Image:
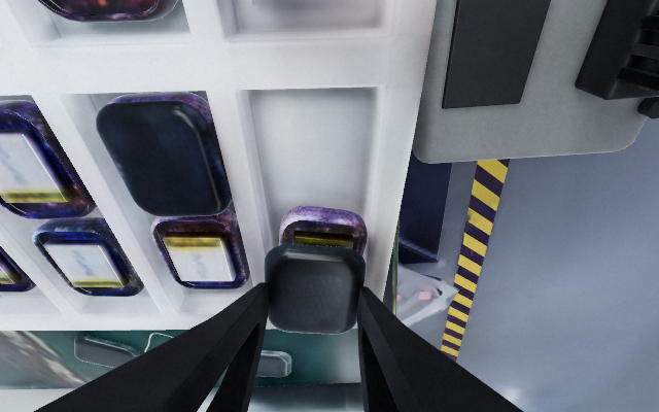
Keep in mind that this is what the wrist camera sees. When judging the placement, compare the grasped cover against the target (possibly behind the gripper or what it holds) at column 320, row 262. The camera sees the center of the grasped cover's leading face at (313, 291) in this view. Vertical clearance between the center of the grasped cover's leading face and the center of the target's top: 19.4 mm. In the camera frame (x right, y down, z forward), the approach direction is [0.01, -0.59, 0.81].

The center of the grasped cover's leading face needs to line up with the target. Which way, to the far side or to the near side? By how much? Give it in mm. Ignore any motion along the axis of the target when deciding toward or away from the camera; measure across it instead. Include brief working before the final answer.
Leading end at (313, 291), target at (320, 262)
Gap along the axis ≈ 19.4 mm
Pushed straight on, it lands at (316, 256)
Its miss has a component of 5.9 px to the near side
Scale that way ≈ 1.54 px/mm
Offset = 5.9 / 1.54 = 3.8 mm
Final answer: 3.8 mm to the far side

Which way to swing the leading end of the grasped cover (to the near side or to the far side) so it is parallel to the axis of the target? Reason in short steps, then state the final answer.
If it were straight, the grasped cover would be seen about 52° from end-on
It's seen about 46° from end-on
Its back end leans 52 - 46 = 6° to the near side, so its leading end points to the far side
Final answer: near side

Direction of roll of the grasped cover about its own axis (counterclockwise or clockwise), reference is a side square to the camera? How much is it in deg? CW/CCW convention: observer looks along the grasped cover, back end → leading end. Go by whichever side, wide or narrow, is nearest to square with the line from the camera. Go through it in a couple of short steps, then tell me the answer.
Across its leading end, its midline runs from (265, 289) to (362, 294)
Square to the camera, that would run from (265, 288) to (362, 294)
So it's rolled about 1° counterclockwise
Final answer: 1 degree counterclockwise

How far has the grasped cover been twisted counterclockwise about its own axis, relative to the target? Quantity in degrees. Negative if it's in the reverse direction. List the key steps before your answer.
Across its leading end, its midline runs from (265, 289) to (362, 294)
Matched to the target, that would run from (265, 287) to (361, 295)
So it's rolled about 3° counterclockwise
Final answer: 3

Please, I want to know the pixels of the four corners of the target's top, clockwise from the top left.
(292, 236), (354, 241), (345, 285), (290, 281)

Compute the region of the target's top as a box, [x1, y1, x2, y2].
[290, 236, 354, 285]

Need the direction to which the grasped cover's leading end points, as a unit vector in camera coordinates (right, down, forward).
[0.01, -0.50, 0.87]
